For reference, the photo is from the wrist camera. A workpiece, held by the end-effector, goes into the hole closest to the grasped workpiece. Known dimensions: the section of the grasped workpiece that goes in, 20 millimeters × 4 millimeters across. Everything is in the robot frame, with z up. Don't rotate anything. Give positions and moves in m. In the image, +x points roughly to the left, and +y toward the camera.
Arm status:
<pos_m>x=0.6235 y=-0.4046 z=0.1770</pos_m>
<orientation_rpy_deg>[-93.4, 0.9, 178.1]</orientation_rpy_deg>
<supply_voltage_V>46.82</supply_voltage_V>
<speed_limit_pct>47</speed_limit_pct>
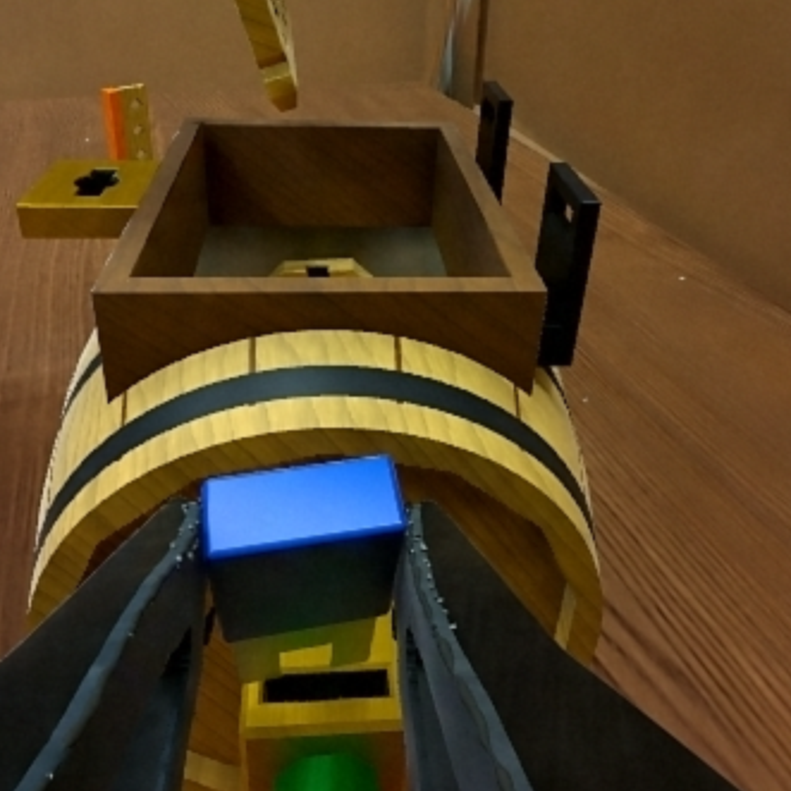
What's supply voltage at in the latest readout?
46.82 V
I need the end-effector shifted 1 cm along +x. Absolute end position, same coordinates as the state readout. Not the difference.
x=0.6335 y=-0.4046 z=0.1770
